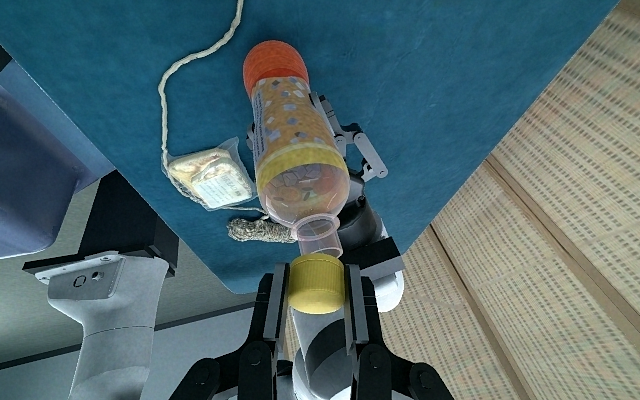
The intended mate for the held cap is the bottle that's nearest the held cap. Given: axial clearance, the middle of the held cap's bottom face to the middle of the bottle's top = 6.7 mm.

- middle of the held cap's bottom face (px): [317, 268]
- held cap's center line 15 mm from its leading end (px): [316, 293]
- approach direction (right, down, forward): [-0.25, -0.80, 0.54]
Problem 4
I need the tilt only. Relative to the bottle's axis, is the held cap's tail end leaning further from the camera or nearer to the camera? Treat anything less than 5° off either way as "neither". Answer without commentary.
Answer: nearer
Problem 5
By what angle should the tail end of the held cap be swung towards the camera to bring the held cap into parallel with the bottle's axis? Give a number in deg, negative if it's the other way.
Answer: -14
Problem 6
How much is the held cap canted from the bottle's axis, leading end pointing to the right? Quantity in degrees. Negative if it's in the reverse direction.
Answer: 14
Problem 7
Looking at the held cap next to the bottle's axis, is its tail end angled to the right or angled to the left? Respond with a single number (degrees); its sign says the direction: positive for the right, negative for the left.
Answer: -14
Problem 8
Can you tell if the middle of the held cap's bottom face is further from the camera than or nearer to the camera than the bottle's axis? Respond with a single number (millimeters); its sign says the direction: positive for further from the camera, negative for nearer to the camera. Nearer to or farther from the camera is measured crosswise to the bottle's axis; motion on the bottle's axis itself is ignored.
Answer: -3.3
